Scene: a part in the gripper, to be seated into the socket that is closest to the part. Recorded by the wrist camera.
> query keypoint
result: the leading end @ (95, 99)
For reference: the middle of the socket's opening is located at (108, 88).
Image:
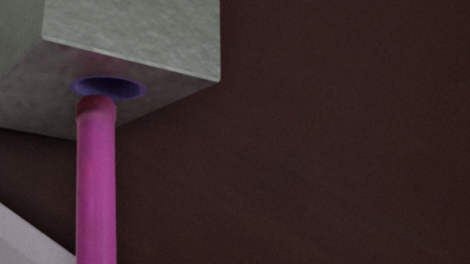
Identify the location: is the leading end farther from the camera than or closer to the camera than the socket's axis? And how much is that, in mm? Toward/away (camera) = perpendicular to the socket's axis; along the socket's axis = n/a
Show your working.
Leading end at (95, 99), socket at (108, 88)
Gap along the axis ≈ 3.0 mm
Pushed straight in, it lands at (96, 85)
Its miss has a component of 3.2 px closer to the camera
Scale that way ≈ 1.63 px/mm
Offset = 3.2 / 1.63 = 2.0 mm
=> Closer, 2.0 mm

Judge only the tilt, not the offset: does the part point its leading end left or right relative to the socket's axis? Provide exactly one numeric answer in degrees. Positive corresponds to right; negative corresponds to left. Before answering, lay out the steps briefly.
Leading end at (95, 99)
20 mm back along its center line: (95, 203)
If it were straight, that would be at (88, 203)
The difference has a component of 7.3 px right
At about 5.46 px/mm, that's 7.3 / 5.46 = 1.3 mm
Its back end leans asin(1.3 / 20) = 4° that way, so its leading end points left
=> -4
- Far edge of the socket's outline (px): (107, 99)
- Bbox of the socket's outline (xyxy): [74, 77, 141, 99]
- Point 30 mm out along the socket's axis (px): (98, 244)
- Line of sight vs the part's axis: 72°
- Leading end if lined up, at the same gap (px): (107, 103)
